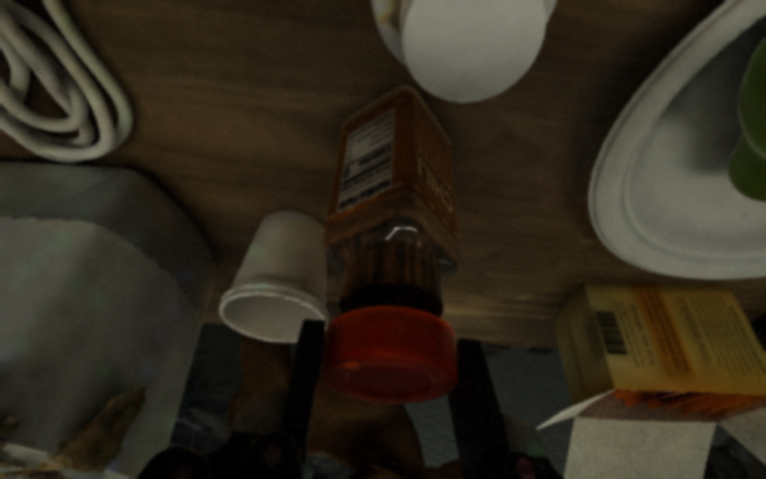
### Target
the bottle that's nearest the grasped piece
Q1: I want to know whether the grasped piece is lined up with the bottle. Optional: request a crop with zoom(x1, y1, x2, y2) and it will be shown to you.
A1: zoom(280, 220, 510, 450)
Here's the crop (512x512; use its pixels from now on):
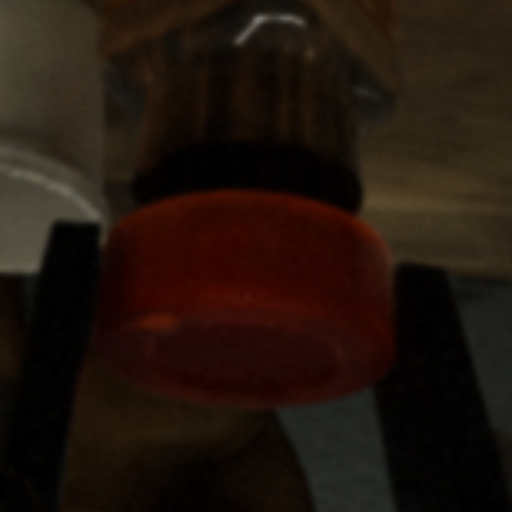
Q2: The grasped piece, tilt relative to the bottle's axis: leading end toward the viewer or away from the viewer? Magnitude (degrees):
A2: 0 degrees
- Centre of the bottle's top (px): (247, 197)
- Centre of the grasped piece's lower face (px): (246, 262)
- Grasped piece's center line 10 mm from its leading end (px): (244, 325)
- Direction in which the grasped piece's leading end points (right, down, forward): [0.04, -0.77, 0.63]
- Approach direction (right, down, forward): [0.04, -0.78, 0.63]
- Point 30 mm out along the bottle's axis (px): (241, 389)
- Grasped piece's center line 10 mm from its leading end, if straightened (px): (244, 325)
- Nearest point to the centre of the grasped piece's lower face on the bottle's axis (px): (245, 257)
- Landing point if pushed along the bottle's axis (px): (248, 203)
